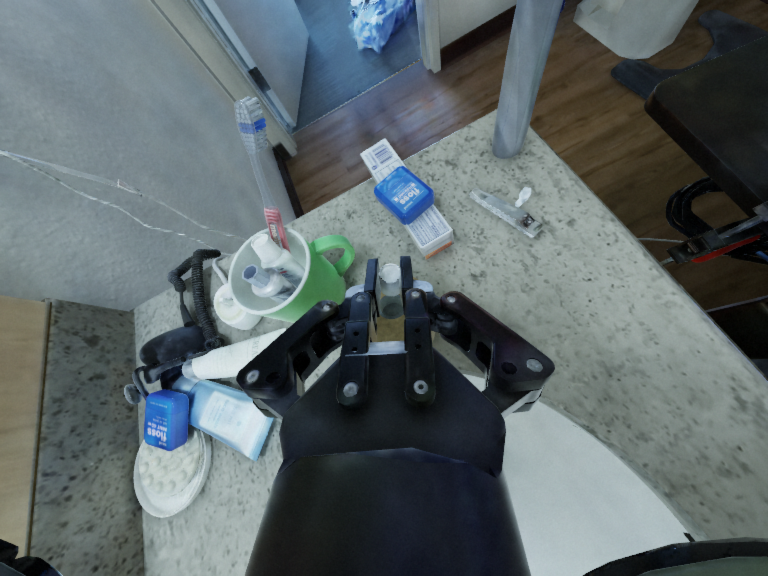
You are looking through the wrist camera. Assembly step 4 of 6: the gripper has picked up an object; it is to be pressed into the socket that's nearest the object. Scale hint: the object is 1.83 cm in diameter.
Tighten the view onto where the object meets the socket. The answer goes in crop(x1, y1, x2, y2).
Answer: crop(340, 230, 440, 330)
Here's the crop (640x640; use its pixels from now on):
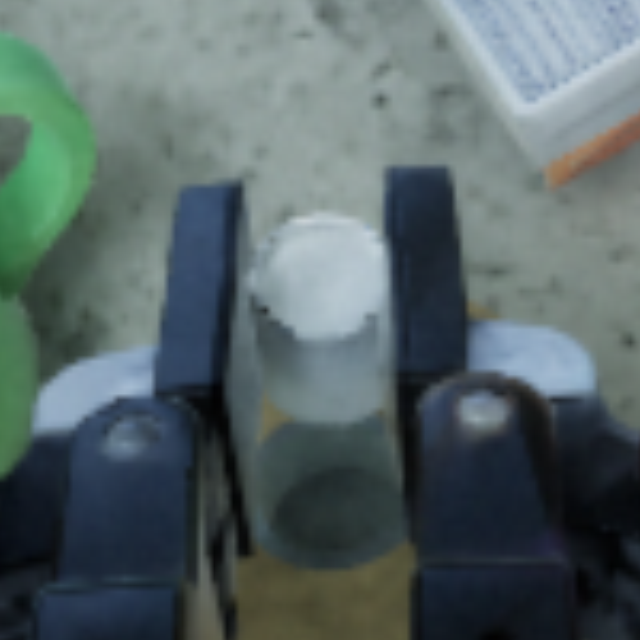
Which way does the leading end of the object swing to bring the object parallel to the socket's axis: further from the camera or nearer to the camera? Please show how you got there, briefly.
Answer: Leading end at [332, 354]
10 mm back along its center line: [325, 315]
If it were straight, that would be at [323, 301]
The difference has a component of 13.2 px nearer to the camera
At about 7.3 px/mm, that's 13.2 / 7.3 = 1.8 mm
Its back end leans asin(1.8 / 10) = 10° that way, so its leading end points further from the camera
=> nearer
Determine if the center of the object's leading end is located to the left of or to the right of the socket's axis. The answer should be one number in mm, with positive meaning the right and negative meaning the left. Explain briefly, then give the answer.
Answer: Leading end at [332, 354], socket at [333, 487]
Gap along the axis ≈ 28.8 mm
Pushed straight in, it lands at [356, 484]
Its miss has a component of 23.4 px to the right
Scale that way ≈ 7.82 px/mm
Offset = 23.4 / 7.82 = 3.0 mm
=> 3.0
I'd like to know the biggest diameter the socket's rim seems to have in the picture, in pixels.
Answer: 154 px
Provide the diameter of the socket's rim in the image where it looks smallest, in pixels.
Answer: 130 px
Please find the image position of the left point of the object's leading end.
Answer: [253, 369]
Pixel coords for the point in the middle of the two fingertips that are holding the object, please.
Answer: [325, 250]
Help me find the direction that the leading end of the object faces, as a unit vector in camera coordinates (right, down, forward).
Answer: [0.10, 0.42, 0.90]
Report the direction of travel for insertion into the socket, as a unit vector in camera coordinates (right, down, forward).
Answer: [0.13, 0.57, 0.81]
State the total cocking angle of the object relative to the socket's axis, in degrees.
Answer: 10°
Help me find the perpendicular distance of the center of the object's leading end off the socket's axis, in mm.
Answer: 3.0 mm
